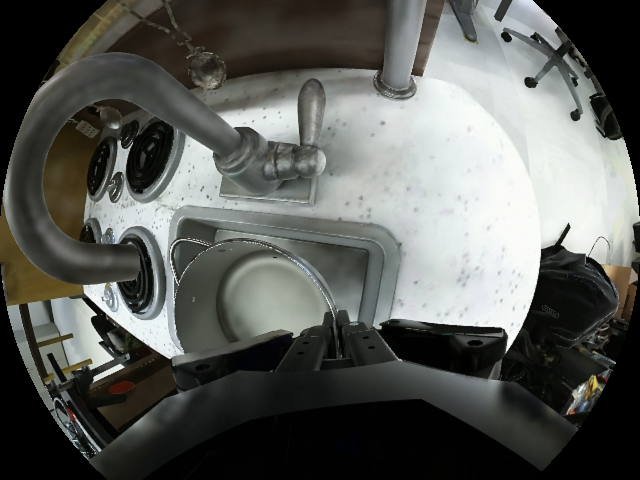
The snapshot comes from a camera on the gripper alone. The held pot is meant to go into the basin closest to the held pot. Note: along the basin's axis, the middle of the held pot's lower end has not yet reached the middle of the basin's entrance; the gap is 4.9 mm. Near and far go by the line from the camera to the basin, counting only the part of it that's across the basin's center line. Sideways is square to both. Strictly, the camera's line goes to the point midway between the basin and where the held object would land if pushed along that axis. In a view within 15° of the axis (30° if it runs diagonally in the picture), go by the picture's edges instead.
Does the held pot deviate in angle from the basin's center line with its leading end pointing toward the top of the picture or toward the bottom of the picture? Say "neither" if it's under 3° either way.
neither
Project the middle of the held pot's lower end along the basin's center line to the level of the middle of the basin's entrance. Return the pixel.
[274, 310]
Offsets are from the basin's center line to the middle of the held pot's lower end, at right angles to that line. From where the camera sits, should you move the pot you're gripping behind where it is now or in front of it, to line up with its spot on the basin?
Behind
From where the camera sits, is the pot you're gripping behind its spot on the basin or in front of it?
In front
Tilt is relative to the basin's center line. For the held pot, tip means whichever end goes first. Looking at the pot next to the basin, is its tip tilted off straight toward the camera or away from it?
Its tip is tilted off away from the camera.
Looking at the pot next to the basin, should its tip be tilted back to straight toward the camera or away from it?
Its tip should be tilted back toward the camera.
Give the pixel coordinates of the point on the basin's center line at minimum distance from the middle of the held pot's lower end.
[251, 309]
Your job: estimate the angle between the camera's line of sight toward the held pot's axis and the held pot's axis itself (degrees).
25°
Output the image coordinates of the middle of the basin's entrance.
[253, 307]
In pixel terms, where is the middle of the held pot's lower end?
[272, 312]
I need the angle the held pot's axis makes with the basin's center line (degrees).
4°
